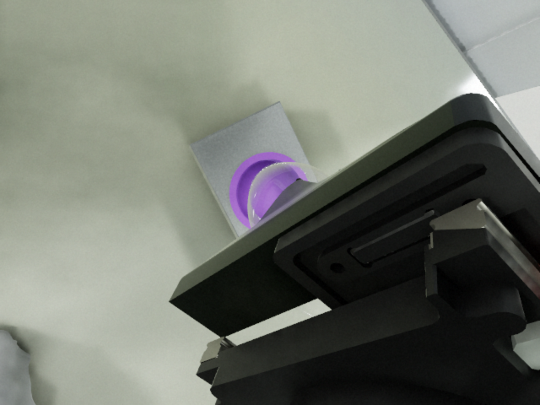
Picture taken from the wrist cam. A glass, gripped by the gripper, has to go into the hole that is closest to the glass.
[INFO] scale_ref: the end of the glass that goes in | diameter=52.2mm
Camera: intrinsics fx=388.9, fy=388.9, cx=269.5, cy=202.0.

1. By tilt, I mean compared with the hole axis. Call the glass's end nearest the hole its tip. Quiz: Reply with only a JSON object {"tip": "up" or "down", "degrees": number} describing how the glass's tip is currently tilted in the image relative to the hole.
{"tip": "up", "degrees": 12}
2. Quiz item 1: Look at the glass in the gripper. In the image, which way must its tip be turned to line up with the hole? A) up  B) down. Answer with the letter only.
B
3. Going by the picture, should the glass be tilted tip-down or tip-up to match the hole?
tip-down
